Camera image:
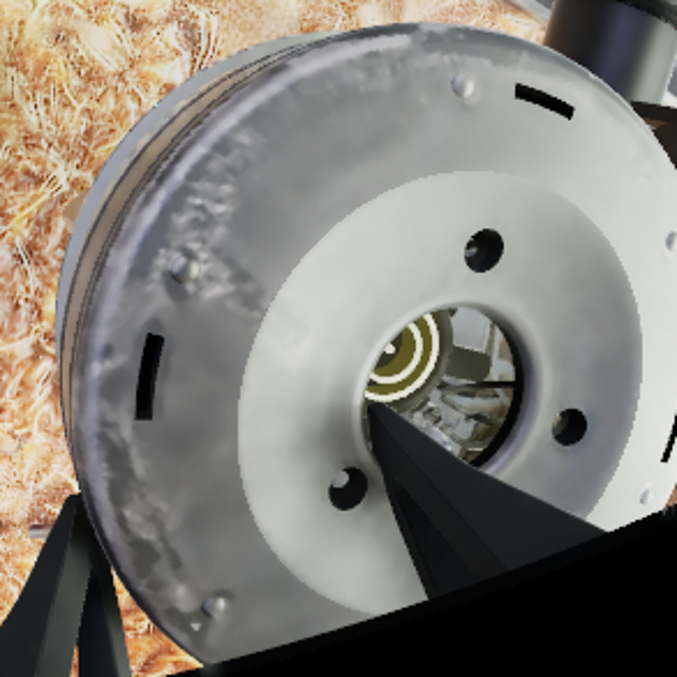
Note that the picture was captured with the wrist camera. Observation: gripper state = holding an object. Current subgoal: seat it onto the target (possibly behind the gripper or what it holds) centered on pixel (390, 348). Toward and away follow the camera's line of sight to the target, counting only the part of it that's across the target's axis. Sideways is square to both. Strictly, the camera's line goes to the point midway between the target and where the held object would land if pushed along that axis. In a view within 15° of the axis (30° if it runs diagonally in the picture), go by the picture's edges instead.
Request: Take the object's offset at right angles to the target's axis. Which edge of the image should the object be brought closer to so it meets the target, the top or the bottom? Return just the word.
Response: top

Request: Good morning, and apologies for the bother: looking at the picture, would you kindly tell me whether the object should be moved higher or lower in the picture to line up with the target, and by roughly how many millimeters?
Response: Higher, by 3.0 mm

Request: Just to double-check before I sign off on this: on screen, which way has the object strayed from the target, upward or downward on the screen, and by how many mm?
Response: Downward, 3.0 mm

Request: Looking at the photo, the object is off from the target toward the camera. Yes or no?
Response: No

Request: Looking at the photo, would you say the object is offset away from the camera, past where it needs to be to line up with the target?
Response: Yes

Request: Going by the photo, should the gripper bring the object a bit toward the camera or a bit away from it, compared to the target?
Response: A bit toward the camera, 4.3 mm.
